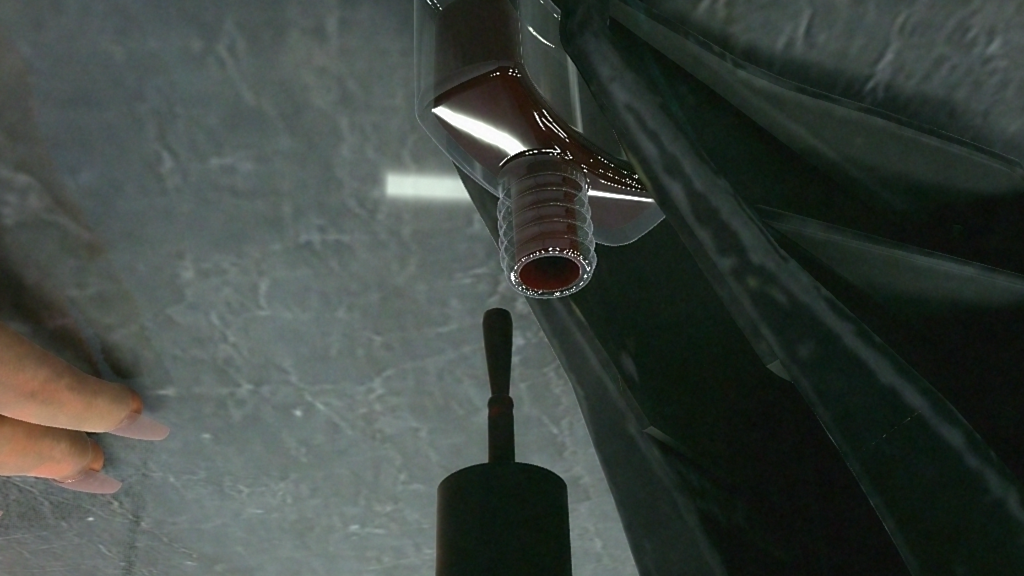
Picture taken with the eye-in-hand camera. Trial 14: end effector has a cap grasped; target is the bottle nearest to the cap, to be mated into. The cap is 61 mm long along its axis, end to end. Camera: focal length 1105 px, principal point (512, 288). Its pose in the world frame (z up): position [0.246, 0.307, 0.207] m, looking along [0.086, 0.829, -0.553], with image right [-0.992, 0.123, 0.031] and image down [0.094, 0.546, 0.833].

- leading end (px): (497, 312)
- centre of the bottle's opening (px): (549, 273)
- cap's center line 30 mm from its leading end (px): (501, 532)
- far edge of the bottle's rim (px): (549, 290)
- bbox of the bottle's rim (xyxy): [519, 256, 579, 290]
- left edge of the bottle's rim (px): (519, 275)
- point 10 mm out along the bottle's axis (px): (553, 344)
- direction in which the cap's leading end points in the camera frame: [-0.02, -0.81, 0.59]
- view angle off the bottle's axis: 56°
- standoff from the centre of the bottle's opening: 0 mm
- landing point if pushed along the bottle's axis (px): (497, 310)
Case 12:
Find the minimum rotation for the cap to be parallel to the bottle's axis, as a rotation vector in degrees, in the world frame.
[-2, 0, 0]
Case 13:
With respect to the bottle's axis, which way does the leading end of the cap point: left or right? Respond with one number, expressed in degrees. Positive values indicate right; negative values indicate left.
0
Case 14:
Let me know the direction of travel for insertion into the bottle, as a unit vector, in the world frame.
[0.00, 0.00, -1.00]
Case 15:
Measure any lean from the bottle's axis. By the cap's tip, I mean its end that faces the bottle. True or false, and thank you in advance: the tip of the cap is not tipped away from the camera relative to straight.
False
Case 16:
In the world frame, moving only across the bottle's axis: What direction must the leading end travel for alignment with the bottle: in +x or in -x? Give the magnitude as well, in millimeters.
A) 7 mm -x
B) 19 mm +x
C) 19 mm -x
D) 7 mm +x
A
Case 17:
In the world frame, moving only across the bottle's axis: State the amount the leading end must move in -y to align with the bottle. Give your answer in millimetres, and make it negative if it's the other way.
7
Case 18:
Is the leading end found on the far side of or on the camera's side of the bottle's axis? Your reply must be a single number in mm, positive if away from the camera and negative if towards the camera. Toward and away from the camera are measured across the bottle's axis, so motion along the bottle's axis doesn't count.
8
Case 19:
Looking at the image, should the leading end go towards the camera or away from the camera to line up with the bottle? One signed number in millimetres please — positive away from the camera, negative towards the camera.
-8
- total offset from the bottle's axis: 10 mm
